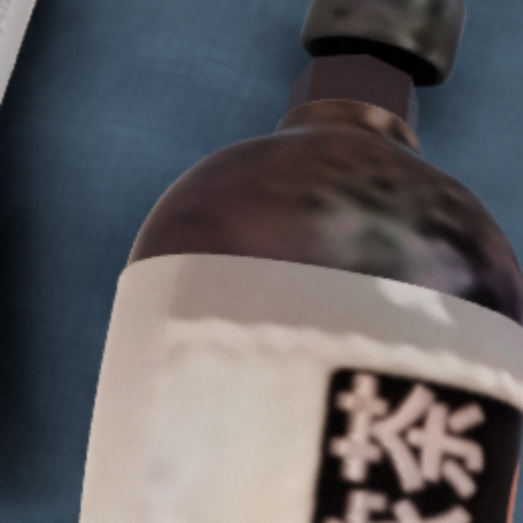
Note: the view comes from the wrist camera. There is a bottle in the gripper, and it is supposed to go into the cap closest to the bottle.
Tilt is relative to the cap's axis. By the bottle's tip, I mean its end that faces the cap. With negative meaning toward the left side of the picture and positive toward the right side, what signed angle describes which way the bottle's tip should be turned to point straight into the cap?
+5°
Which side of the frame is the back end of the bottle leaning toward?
Right
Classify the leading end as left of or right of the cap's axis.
left
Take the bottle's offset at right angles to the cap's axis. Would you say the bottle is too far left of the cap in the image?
Yes
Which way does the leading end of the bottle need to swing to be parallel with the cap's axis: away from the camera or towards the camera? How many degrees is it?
24° towards
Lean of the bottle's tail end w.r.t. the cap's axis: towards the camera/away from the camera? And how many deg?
24° towards
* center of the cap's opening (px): [374, 61]
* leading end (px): [356, 91]
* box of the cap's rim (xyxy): [308, 35, 440, 85]
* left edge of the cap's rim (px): [307, 46]
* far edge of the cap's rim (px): [368, 78]
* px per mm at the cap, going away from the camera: 1.6
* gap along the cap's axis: 7.3 mm
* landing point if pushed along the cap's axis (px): [365, 59]
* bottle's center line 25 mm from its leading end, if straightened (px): [323, 208]
